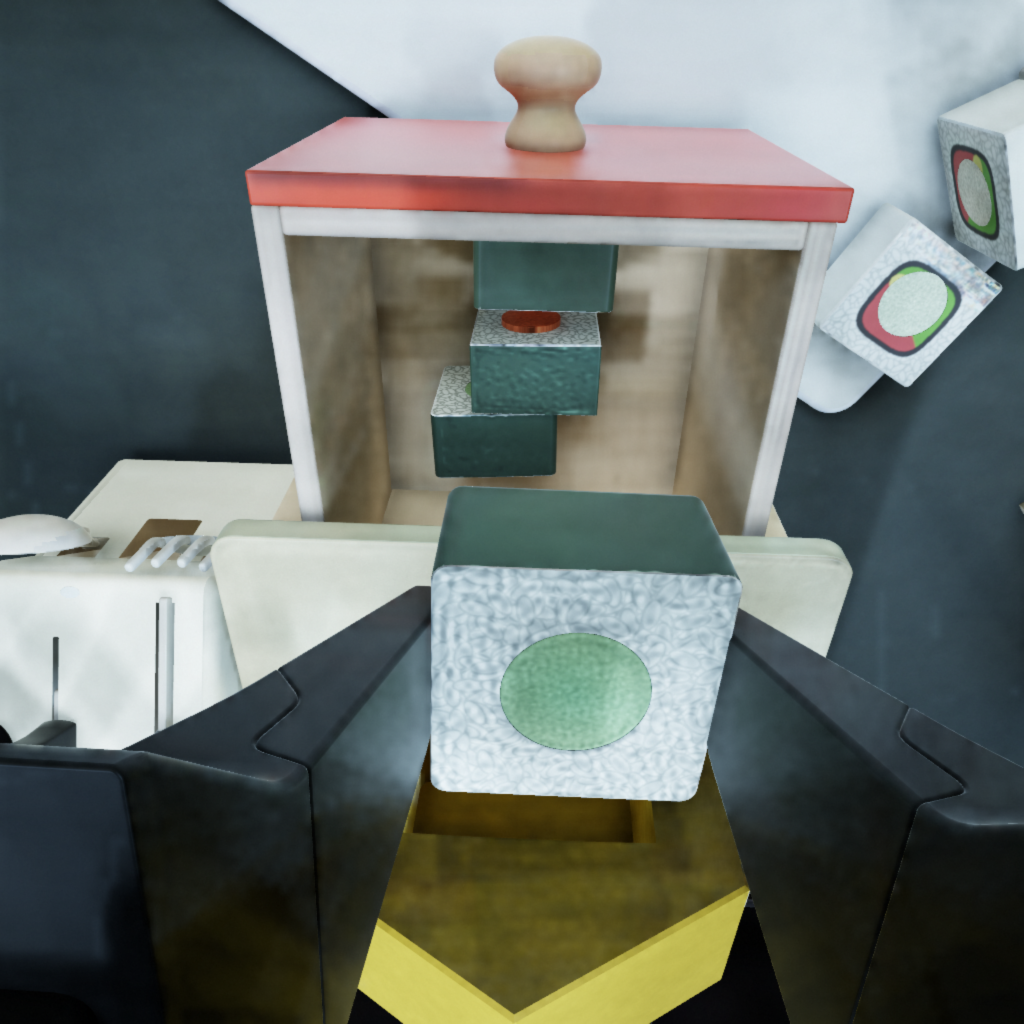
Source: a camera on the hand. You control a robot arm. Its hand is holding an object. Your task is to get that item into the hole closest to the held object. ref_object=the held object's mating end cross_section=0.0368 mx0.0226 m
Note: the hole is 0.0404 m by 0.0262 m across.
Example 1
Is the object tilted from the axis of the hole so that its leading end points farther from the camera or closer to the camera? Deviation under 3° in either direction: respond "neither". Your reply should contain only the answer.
closer
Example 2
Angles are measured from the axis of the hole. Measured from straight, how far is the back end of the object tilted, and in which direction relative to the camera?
7°, away from the camera
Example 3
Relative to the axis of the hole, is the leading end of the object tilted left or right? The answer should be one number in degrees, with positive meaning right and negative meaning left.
-1
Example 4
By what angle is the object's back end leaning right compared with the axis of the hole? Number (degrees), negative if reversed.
1
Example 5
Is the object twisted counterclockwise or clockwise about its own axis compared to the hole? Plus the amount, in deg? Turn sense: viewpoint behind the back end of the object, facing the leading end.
counterclockwise, 2°
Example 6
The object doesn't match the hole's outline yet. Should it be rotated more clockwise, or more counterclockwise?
It should be rotated more clockwise.
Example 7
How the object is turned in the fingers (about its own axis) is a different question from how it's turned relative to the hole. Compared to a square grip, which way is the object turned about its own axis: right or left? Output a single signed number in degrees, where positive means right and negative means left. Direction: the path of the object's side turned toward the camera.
1
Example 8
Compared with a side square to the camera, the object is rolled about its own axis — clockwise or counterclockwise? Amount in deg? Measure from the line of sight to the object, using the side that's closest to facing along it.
counterclockwise, 6°
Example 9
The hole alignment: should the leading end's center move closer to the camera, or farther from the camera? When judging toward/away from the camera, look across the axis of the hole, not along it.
farther
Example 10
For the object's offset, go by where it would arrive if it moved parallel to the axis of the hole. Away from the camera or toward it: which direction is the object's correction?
Away from the camera.
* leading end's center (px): (560, 742)
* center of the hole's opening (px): (524, 767)
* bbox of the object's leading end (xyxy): [432, 689, 693, 803]
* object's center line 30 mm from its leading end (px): (575, 571)
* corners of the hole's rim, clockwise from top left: (414, 701), (640, 711), (656, 845), (388, 832)
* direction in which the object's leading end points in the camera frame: [-0.04, 0.89, 0.45]
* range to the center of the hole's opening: 13.3 cm
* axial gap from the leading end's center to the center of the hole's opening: 12 mm
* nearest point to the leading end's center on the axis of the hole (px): (526, 716)
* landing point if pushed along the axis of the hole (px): (556, 793)
